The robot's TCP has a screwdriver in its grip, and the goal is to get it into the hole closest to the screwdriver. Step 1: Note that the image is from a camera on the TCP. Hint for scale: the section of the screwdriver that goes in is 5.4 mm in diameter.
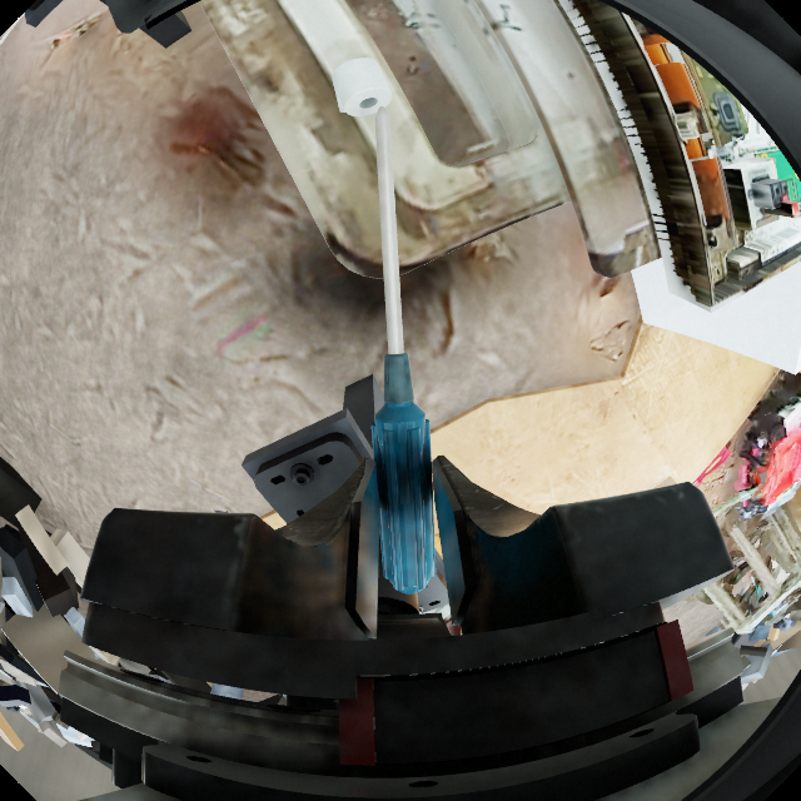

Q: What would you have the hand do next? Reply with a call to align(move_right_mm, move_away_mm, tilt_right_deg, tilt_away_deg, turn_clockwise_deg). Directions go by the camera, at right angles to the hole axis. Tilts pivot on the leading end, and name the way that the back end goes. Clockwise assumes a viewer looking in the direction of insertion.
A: align(-4.0, -0.7, 16, 1, 0)

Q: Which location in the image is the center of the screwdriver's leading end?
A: (381, 106)

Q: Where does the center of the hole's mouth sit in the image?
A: (368, 103)

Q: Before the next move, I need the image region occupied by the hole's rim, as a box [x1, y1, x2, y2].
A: [359, 97, 377, 108]

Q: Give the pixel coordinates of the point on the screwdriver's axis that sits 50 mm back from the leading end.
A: (388, 228)

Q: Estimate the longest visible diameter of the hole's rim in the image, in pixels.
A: 19 px

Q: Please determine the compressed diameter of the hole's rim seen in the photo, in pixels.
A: 9 px

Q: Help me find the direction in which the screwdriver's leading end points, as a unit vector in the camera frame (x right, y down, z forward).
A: [-0.05, -0.97, -0.25]

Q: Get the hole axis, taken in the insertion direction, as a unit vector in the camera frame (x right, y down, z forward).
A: [-0.32, -0.92, -0.22]

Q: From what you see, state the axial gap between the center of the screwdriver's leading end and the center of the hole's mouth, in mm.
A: 3 mm

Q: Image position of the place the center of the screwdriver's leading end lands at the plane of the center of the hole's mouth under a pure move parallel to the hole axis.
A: (378, 100)
